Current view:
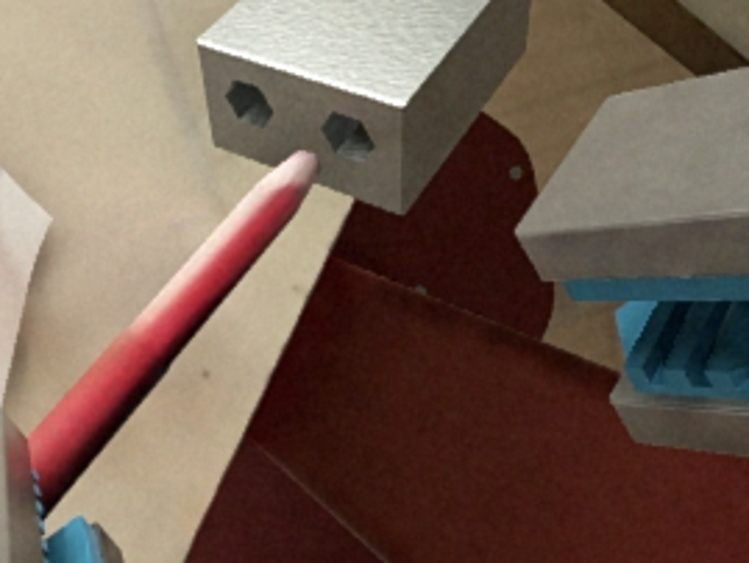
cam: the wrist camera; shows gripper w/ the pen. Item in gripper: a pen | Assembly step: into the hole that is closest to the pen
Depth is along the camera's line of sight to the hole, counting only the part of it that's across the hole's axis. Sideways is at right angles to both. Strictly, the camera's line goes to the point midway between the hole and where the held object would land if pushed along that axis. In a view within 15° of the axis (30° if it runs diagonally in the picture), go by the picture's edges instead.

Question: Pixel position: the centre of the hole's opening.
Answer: (347, 137)

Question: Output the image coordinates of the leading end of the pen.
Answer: (316, 154)

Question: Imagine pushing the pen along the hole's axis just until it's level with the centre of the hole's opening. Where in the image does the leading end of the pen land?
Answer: (322, 147)

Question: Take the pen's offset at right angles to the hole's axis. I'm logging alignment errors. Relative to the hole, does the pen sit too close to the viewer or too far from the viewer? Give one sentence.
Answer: It sits too far from the viewer.

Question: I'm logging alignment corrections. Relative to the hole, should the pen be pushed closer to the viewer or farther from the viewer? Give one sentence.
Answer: It should be pushed closer to the viewer.

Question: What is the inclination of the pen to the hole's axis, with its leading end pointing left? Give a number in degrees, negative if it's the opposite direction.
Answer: 0
